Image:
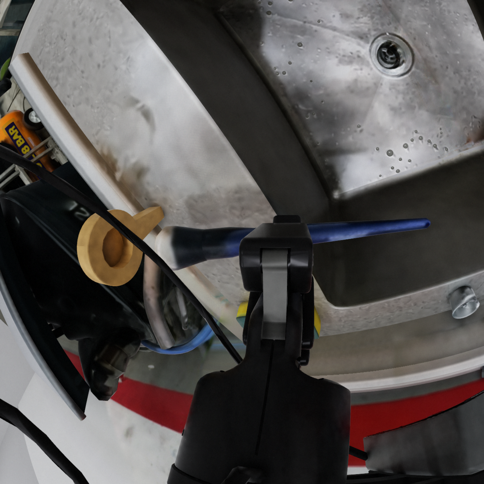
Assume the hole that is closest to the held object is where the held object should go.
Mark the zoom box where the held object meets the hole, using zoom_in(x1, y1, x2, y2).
zoom_in(110, 150, 290, 330)
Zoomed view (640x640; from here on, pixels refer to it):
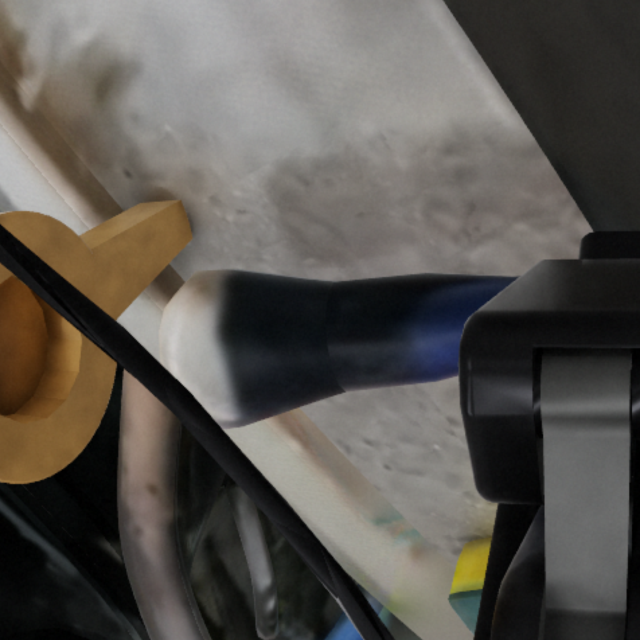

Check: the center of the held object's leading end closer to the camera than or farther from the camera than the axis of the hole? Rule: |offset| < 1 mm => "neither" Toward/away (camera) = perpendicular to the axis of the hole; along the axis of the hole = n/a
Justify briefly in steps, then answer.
Leading end at [186, 352], hole at [29, 347]
Gap along the axis ≈ 46.5 mm
Pushed straight in, it lands at [60, 345]
Its miss has a component of 30.6 px farther from the camera
Scale that way ≈ 2.59 px/mm
Offset = 30.6 / 2.59 = 11.8 mm
So: farther

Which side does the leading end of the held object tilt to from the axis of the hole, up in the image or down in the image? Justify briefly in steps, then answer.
Leading end at [186, 352]
50 mm back along its center line: [379, 333]
If it were straight, that would be at [365, 359]
The difference has a component of 27.9 px up in the image
At about 4.41 px/mm, that's 27.9 / 4.41 = 6.3 mm
Its rear end leans asin(6.3 / 50) = 7° that way, so its leading end points down in the image
So: down

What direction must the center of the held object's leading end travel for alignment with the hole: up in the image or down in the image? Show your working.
Leading end at [186, 352], hole at [29, 347]
Gap along the axis ≈ 46.5 mm
Pushed straight in, it lands at [60, 345]
Its miss has a component of 3.6 px up in the image
Scale that way ≈ 3.65 px/mm
Offset = 3.6 / 3.65 = 1.0 mm
So: down

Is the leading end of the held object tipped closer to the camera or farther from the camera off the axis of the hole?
closer

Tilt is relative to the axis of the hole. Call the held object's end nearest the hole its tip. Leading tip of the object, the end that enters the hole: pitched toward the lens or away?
Toward the lens

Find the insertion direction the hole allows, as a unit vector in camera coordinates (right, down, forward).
[-0.94, -0.02, 0.33]

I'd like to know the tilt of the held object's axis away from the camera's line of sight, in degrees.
63 degrees

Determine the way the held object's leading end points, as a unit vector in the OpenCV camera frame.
[-0.99, 0.10, 0.14]
